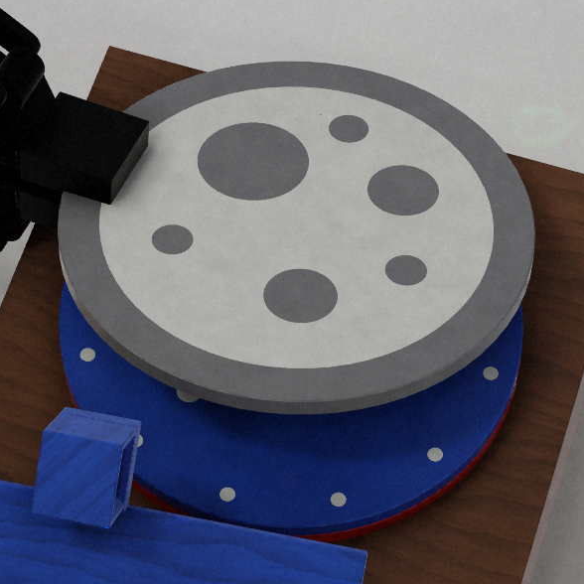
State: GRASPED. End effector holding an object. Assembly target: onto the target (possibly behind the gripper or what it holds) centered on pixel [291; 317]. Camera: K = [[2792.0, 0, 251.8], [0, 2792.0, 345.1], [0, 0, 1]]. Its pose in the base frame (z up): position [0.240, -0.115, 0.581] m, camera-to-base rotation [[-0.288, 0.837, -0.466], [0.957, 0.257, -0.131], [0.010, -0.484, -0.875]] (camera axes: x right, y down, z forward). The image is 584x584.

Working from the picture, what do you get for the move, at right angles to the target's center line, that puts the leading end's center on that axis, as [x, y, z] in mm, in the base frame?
[7.8, 1.7, 0.0]
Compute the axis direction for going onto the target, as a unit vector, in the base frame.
[0.00, 0.00, -1.00]
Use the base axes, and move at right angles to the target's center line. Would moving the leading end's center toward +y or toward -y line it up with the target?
+y
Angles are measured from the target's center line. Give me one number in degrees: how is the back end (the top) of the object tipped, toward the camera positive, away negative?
-13°
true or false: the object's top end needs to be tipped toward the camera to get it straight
true
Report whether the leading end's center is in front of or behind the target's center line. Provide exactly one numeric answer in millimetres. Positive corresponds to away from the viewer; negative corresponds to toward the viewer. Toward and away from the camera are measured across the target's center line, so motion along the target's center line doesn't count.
8.0
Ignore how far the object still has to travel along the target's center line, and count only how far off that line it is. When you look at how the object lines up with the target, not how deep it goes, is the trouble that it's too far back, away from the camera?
Yes
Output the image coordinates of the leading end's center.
(296, 235)
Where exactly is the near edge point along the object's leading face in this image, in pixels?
(287, 415)
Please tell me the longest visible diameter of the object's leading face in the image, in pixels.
474
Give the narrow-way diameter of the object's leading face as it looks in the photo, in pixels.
339
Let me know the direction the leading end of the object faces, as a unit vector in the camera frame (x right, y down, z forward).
[-0.01, 0.67, 0.74]
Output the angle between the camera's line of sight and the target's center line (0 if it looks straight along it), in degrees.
30
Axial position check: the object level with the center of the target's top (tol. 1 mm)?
No
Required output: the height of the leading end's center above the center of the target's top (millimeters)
18.0
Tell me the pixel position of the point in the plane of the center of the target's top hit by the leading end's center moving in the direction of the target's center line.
(293, 282)
